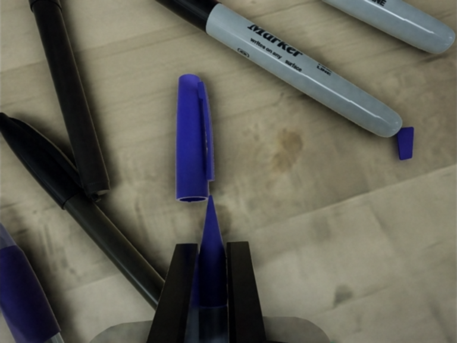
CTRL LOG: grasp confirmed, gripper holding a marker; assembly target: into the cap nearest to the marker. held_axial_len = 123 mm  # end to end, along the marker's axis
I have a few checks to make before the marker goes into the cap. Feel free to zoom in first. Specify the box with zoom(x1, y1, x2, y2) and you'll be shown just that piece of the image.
zoom(160, 170, 270, 280)
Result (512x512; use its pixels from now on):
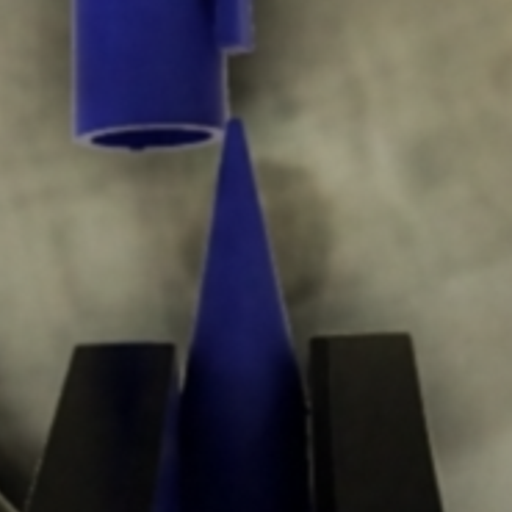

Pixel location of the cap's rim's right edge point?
[213, 135]

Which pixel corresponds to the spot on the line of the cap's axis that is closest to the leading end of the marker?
[152, 143]

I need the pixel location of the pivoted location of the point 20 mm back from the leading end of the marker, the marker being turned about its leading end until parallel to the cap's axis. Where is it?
[248, 421]

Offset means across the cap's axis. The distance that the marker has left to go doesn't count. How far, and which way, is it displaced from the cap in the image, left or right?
6.0 mm right

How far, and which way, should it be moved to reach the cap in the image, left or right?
6.0 mm left

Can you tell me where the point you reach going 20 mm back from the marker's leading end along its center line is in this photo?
[243, 421]

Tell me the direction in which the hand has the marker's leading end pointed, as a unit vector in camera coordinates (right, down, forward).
[-0.05, -0.97, 0.25]

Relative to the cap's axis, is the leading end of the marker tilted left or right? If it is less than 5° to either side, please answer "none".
none

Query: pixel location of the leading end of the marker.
[234, 118]

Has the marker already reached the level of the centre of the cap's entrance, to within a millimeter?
yes

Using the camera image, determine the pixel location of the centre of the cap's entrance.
[152, 138]

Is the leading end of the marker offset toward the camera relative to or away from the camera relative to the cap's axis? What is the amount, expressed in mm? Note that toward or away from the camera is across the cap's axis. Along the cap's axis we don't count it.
toward, 9.5 mm

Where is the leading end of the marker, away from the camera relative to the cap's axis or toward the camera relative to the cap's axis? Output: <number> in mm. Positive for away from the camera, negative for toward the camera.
-9.5

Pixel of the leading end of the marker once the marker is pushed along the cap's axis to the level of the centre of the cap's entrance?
[234, 112]

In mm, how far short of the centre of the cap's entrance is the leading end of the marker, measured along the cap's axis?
0.4 mm

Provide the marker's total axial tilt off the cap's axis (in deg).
1°
